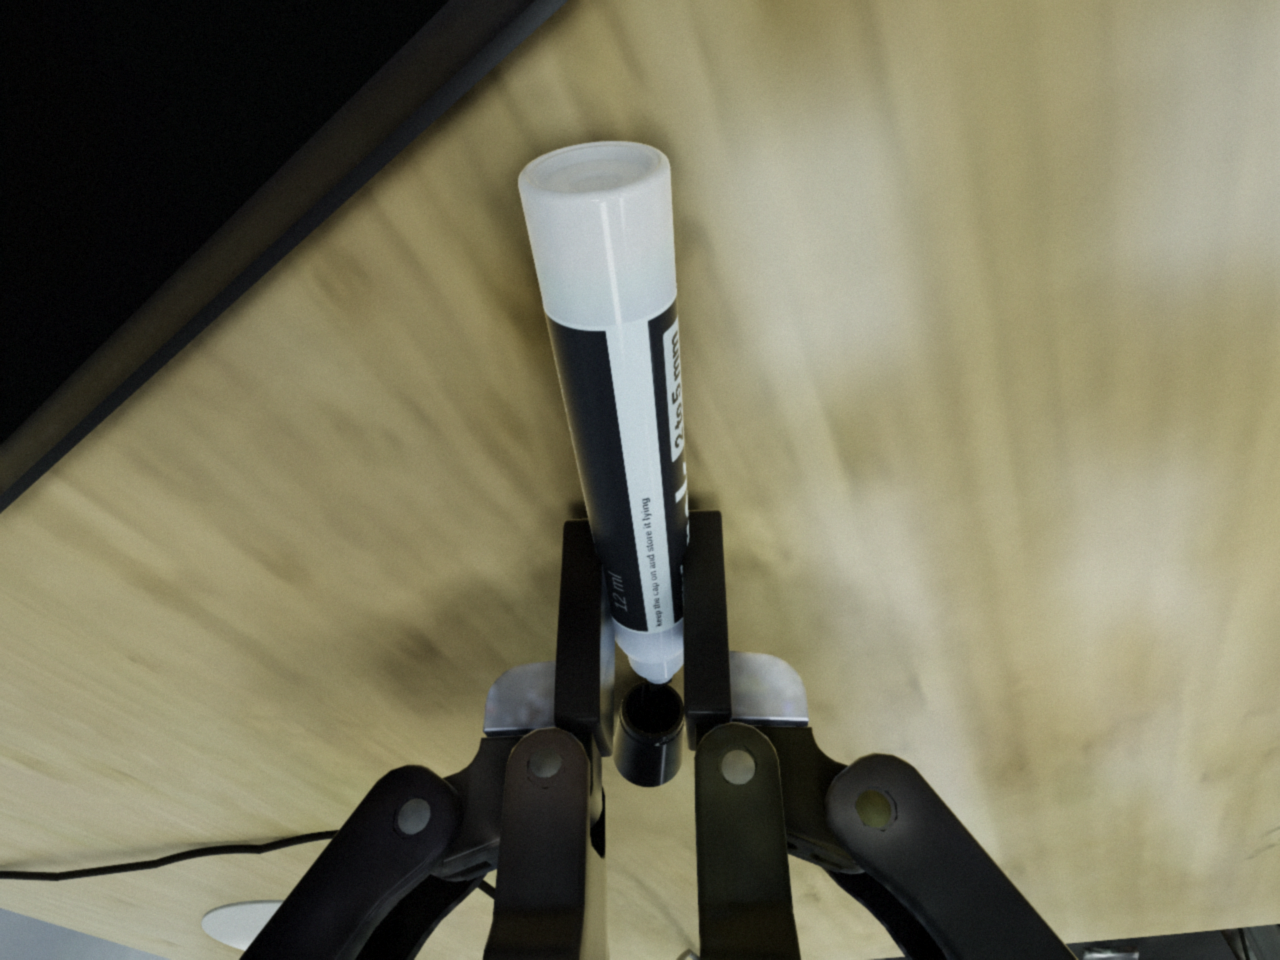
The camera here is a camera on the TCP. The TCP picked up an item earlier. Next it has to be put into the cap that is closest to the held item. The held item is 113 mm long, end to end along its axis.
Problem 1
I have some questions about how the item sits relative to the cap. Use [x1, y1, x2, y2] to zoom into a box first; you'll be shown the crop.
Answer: [550, 590, 760, 800]
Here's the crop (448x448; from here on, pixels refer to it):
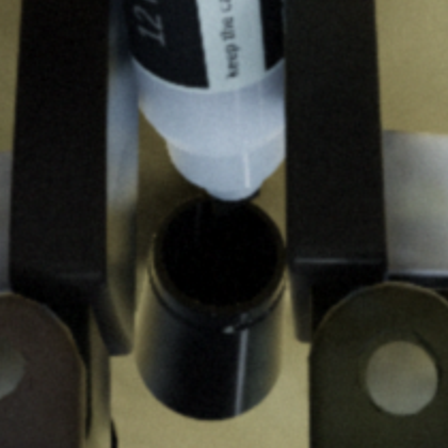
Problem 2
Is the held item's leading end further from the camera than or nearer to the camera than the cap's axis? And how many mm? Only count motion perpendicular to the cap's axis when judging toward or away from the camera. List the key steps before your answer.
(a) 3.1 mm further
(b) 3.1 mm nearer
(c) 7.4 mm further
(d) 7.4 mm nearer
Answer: Leading end at [228, 208], cap at [219, 251]
Gap along the axis ≈ 14.5 mm
Pushed straight in, it lands at [220, 277]
Its miss has a component of 25.4 px nearer to the camera
Scale that way ≈ 8.26 px/mm
Offset = 25.4 / 8.26 = 3.1 mm
=> b
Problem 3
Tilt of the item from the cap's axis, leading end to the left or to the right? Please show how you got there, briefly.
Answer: Leading end at [228, 208]
30 mm back along its center line: [204, 33]
If it were straight, that would be at [248, 35]
The difference has a component of 44.4 px to the left
At about 11.0 px/mm, that's 44.4 / 11.0 = 4.0 mm
Its back end leans asin(4.0 / 30) = 8° that way, so its leading end points to the right
=> right
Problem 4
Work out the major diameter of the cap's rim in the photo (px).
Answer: 116 px
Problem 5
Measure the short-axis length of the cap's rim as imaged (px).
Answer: 105 px
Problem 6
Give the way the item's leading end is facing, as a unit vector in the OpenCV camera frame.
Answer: [0.09, 0.73, 0.68]
